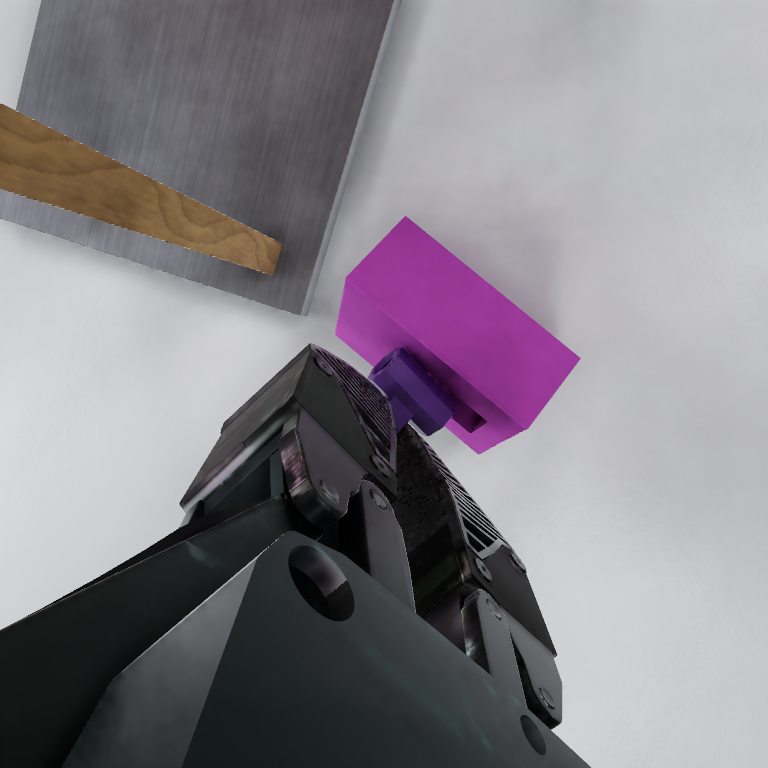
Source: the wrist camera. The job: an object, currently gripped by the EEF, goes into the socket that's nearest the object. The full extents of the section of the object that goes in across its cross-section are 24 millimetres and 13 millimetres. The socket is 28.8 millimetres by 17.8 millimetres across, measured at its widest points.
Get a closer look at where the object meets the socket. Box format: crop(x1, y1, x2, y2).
crop(330, 260, 530, 460)
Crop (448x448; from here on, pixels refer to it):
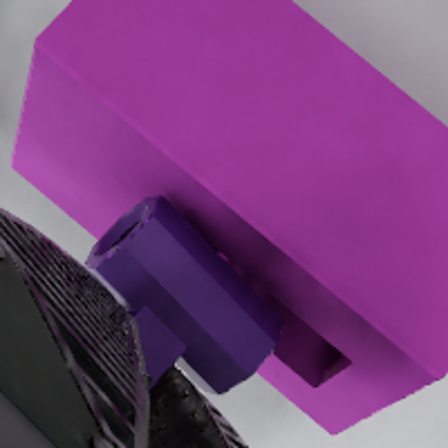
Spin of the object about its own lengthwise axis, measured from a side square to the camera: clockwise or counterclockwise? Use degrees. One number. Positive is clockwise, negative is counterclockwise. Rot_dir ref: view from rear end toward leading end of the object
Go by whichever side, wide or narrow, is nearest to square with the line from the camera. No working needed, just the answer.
+16
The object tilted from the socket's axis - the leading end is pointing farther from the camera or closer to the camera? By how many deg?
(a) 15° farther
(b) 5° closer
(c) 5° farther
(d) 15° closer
b
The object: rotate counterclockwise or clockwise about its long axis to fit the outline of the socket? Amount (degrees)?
counterclockwise, 18°
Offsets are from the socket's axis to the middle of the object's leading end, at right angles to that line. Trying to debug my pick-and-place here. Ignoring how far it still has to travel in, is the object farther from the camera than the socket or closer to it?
Closer
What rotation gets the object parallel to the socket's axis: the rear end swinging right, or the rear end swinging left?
right
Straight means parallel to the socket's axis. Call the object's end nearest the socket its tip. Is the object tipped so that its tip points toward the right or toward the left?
Its tip points toward the right.
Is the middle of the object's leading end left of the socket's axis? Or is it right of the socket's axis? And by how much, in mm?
left, 7.7 mm
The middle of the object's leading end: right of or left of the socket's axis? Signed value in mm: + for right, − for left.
-7.7
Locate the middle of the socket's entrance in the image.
(251, 308)
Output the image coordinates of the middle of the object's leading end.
(216, 259)
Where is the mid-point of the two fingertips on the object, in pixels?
(106, 369)
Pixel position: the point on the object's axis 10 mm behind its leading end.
(166, 315)
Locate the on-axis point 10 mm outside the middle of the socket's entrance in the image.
(206, 362)
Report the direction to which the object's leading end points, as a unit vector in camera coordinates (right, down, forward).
[0.66, -0.72, 0.20]
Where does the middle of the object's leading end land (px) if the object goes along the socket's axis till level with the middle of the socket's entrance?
(220, 255)
